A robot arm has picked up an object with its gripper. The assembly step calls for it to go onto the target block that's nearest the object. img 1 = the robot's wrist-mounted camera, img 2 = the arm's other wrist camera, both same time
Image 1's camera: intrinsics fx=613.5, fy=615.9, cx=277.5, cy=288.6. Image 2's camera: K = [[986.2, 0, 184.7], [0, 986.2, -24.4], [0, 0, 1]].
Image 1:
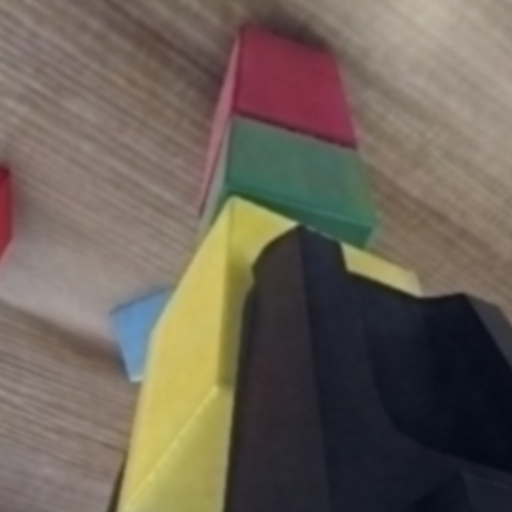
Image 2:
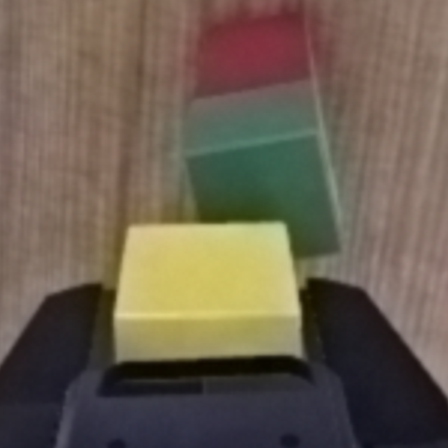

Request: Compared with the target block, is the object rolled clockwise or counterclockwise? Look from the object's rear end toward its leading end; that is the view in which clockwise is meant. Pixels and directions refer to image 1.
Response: clockwise
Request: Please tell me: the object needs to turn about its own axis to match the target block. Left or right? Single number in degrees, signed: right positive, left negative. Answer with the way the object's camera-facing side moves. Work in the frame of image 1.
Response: -11
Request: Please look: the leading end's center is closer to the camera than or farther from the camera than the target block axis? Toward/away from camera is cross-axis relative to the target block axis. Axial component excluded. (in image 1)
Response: closer
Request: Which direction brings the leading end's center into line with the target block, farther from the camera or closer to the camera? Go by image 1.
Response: farther
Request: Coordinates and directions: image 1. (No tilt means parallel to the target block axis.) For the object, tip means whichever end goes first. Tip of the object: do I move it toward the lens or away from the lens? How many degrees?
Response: Away from the lens, 4°
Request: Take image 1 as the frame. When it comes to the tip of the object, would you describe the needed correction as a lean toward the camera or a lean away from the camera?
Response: Away
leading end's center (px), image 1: (278,303)
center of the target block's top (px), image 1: (279,268)
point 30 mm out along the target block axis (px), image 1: (282,389)
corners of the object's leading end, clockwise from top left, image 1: (231,191), (417,272), (313,386), (150,332)
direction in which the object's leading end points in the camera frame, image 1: [-0.01, -0.68, 0.73]
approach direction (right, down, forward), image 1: [-0.01, -0.63, 0.78]
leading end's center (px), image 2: (208,294)
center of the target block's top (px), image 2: (263,205)
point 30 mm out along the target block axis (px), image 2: (262,284)
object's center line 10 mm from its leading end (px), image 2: (209,324)
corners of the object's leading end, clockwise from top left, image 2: (127,224), (285,220), (287,362), (135,365)
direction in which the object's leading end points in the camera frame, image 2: [0.02, -0.21, 0.98]
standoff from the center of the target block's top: 24 mm
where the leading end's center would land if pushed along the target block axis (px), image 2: (215,230)
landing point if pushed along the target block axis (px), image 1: (276,216)
